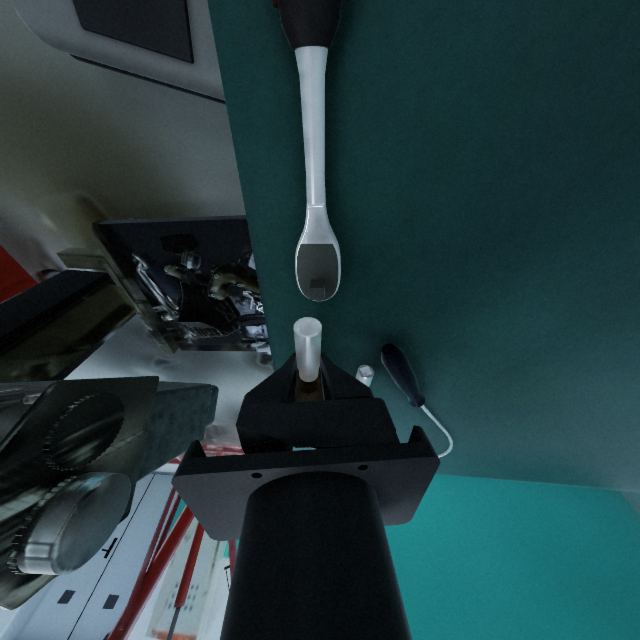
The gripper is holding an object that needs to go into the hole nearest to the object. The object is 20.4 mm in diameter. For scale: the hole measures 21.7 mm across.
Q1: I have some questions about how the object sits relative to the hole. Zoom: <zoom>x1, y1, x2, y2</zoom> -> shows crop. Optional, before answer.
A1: <zoom>270, 290, 380, 400</zoom>
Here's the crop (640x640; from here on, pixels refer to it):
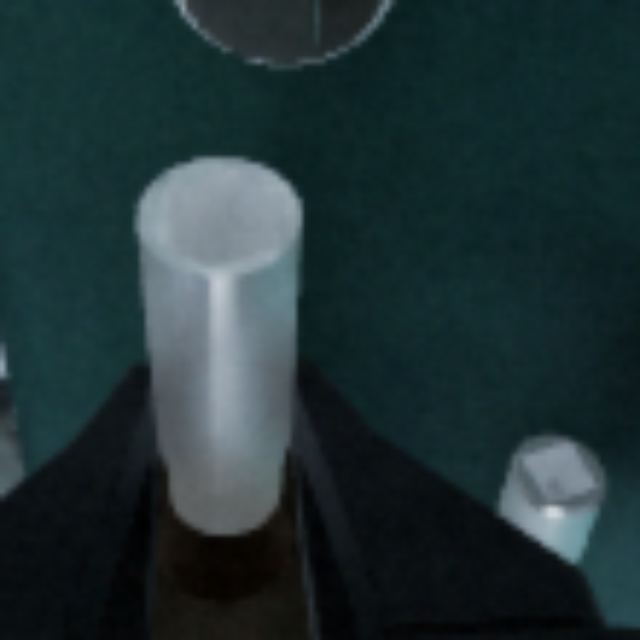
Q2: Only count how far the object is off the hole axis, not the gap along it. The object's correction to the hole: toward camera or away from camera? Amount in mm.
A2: Toward camera, 8.3 mm.
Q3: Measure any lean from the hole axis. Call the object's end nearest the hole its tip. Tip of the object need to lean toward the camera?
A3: Yes
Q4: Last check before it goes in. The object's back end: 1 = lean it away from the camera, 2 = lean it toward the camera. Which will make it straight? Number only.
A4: 1
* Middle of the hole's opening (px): (224, 537)
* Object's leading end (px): (225, 488)
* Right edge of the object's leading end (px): (281, 486)
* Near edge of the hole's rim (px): (225, 602)
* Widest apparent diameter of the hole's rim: 139 px
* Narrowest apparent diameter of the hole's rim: 123 px
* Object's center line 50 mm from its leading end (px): (220, 287)
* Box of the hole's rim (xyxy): [154, 478, 293, 602]
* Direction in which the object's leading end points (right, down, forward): [-0.03, 0.71, 0.70]
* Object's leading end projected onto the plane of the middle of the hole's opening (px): (225, 491)
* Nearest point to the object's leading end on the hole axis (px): (224, 534)
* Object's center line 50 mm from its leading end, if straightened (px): (222, 275)
